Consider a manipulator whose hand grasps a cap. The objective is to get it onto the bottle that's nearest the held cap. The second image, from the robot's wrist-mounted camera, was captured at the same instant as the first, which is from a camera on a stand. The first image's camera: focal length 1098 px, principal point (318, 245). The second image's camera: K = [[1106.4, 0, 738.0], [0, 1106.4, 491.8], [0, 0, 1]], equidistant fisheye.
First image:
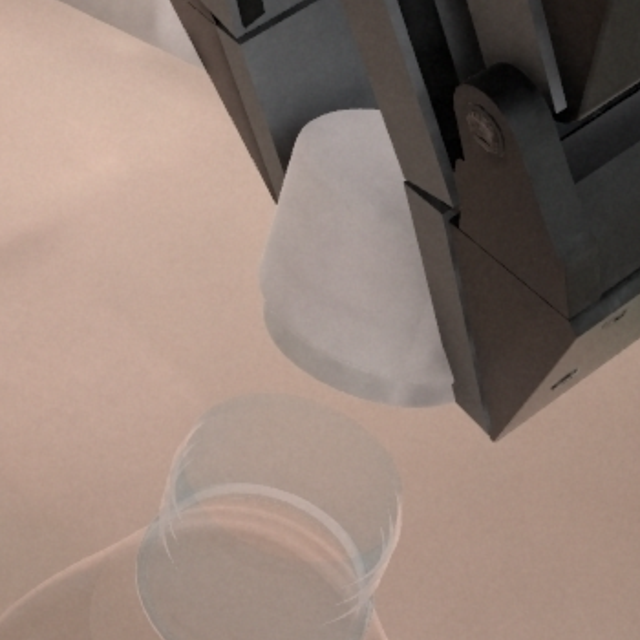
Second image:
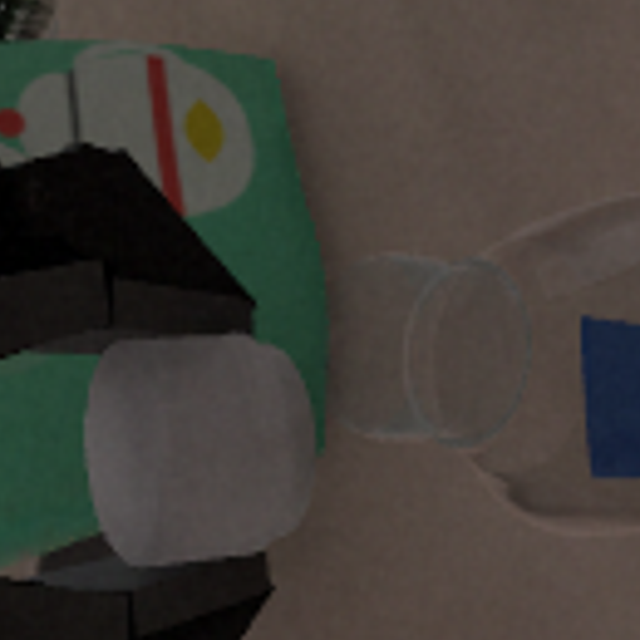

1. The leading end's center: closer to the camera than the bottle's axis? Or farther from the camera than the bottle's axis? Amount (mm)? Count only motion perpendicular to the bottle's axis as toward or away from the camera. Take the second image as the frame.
farther, 17.1 mm
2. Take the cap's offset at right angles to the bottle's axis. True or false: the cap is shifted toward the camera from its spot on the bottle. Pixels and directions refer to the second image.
False
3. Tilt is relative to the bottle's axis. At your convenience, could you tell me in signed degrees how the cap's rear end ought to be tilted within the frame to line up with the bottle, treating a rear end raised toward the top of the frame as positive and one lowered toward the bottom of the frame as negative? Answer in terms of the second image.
+5°
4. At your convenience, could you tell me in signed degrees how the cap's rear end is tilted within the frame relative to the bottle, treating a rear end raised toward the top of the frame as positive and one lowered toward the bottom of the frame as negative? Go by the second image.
-5°
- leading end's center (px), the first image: (374, 336)
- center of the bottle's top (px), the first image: (290, 484)
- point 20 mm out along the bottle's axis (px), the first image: (338, 349)
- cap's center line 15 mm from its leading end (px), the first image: (408, 233)
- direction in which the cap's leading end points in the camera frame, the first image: [-0.25, 0.85, 0.46]
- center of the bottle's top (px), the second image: (377, 345)
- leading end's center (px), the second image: (267, 440)
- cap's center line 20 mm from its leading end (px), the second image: (147, 451)
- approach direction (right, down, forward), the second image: [0.57, -0.02, 0.82]
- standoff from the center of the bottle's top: 7.3 mm
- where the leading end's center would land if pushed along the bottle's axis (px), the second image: (308, 441)
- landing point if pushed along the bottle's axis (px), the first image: (357, 379)
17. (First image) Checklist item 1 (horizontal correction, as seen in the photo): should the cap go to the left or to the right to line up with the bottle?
Left
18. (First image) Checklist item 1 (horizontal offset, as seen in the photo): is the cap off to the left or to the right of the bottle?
Right
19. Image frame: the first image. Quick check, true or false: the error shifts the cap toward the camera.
False
